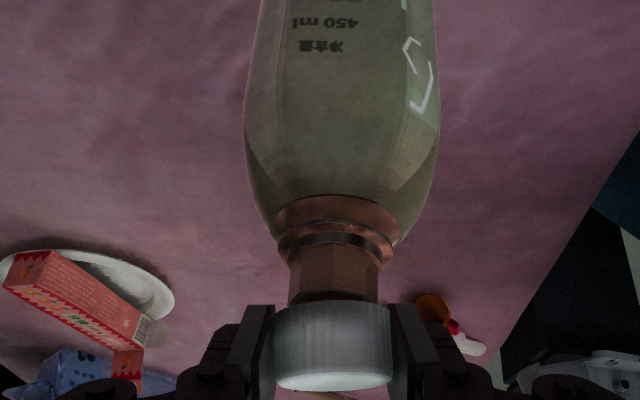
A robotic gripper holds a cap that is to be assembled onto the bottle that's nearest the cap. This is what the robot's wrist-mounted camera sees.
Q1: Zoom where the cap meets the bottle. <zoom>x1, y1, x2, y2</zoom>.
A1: <zoom>230, 200, 430, 400</zoom>
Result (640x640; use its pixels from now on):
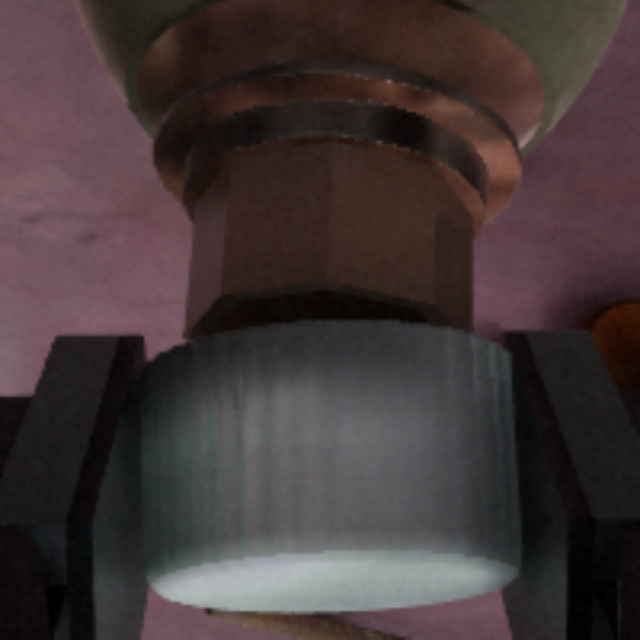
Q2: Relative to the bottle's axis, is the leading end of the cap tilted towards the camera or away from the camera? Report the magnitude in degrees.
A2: towards, 9°
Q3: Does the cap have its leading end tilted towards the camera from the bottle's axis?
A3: yes
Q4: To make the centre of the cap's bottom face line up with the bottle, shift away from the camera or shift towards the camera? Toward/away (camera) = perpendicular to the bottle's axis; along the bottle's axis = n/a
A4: away
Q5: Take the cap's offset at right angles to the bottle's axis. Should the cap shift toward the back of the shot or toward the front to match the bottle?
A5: Toward the back
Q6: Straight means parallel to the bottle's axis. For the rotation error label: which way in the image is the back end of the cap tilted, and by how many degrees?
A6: Right, 5°
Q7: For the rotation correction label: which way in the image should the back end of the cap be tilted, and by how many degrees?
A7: Left, 5°
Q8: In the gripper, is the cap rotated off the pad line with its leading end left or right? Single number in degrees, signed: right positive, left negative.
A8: -1
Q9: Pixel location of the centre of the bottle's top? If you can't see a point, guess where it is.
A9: (327, 345)
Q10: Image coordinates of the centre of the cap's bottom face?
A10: (326, 369)
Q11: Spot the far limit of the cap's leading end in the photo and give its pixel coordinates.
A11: (322, 412)
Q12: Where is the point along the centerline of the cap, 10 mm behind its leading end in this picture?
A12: (332, 500)
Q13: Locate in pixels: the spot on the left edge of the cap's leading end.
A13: (140, 375)
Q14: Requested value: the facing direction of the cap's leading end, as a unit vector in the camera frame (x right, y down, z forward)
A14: [-0.03, -0.91, 0.42]
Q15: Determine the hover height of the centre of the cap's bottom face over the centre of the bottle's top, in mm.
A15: 5.1 mm
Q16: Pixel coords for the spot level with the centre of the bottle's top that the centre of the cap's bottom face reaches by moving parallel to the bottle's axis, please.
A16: (329, 308)
